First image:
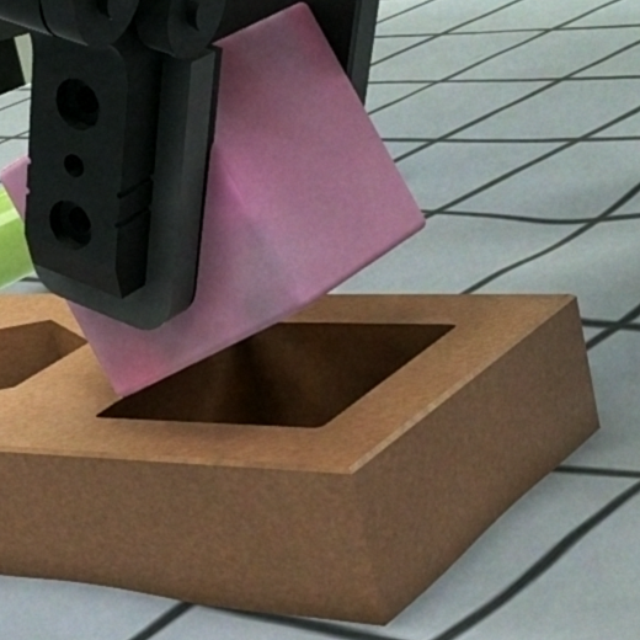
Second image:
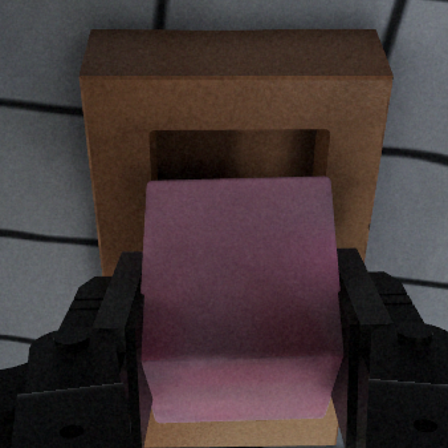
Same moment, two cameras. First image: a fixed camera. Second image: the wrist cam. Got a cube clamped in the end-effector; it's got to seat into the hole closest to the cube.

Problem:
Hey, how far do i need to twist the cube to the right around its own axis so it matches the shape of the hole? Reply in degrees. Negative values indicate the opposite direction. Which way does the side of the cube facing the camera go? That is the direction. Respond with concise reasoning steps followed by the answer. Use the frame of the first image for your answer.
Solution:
Across its leading end, its midline runs from [186, 356] to [371, 264]
Matched to the hole, that would run from [188, 354] to [369, 266]
So it's rolled about 2° to the right
Answer: -2

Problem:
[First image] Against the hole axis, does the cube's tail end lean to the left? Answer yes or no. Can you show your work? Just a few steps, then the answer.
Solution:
Leading end at [275, 312]
10 mm back along its center line: [238, 246]
If it were straight, that would be at [259, 241]
The difference has a component of 21.7 px to the left
At about 7.55 px/mm, that's 21.7 / 7.55 = 2.9 mm
Its tail end leans asin(2.9 / 10) = 17° that way, so its leading end points to the right
Answer: yes

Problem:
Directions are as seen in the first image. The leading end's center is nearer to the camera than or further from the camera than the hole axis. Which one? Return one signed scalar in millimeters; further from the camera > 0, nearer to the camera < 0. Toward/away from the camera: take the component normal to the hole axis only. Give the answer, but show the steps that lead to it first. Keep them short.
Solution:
The first image: leading end at [275, 312], hole at [277, 370]
The second image: leading end at [238, 224], hole at [237, 205]
Let g be the gap along the axis, d the offset away from the first image's camera, and s the offset to the right in the first image
s ≈ 1.4 mm
In the first image it looks 7.6 mm out along the axis: 0.95 g + 0.32 d = 7.6
In the second image it looks 0.0 mm across the axis (right is positive): -0.82 d - 0.57 s = 0.0
Solving: g = 8.3 mm, d = -1.0 mm
Answer: -1.0

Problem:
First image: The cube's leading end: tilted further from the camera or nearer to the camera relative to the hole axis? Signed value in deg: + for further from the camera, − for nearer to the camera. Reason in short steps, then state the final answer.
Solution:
If it were straight, the cube would be seen about 73° from end-on
It's seen about 86° from end-on
Its tail end leans 86 - 73 = 13° further from the camera, so its leading end points nearer to the camera
Answer: -13
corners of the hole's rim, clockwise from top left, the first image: [91, 417], [240, 321], [460, 323], [320, 428]
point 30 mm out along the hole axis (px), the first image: [229, 158]
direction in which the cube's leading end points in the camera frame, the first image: [0.49, 0.87, 0.03]
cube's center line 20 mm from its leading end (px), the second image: [241, 318]
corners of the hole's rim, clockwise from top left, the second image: [147, 129], [330, 129], [315, 271], [156, 272]
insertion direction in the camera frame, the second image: [-0.02, -0.62, 0.79]
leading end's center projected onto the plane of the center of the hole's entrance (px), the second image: [237, 199]
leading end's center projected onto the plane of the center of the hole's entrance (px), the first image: [288, 370]

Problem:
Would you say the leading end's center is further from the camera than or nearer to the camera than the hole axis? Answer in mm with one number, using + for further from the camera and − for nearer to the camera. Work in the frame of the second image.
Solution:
-1.7

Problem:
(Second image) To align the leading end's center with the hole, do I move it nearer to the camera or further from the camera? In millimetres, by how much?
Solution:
1.7 mm further
